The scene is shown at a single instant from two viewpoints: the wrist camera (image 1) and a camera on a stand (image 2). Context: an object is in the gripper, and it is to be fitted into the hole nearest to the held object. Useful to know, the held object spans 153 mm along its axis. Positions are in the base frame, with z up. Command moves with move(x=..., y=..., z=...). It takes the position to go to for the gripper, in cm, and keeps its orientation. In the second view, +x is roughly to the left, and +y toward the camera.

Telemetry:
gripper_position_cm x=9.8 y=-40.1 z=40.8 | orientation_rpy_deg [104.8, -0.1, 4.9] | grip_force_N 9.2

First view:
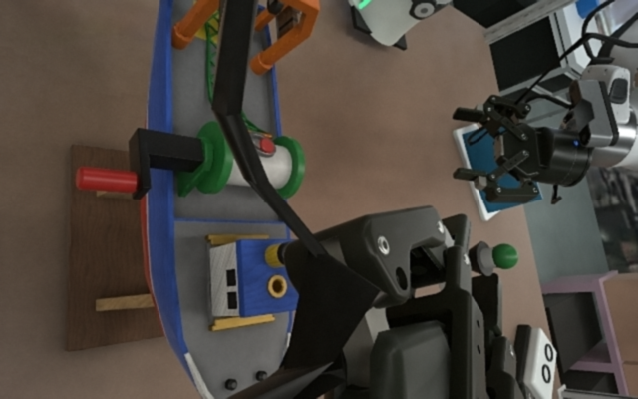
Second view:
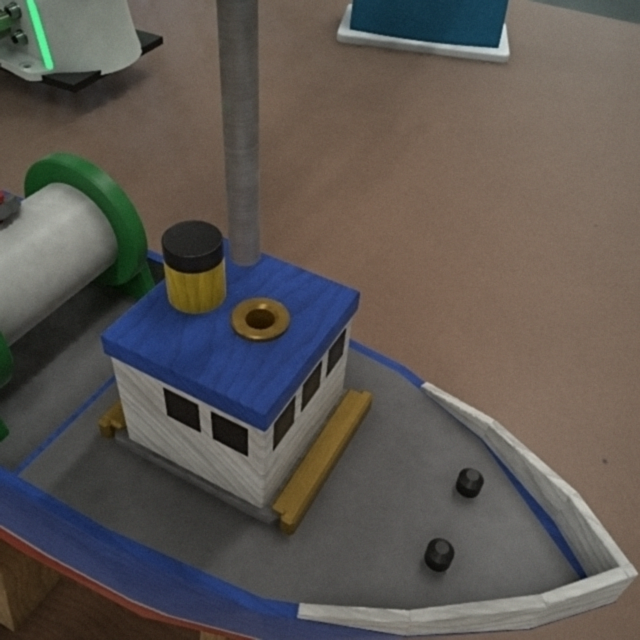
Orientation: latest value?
[104.8, -0.1, 4.9]

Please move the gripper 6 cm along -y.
move(x=9.8, y=-46.1, z=40.8)
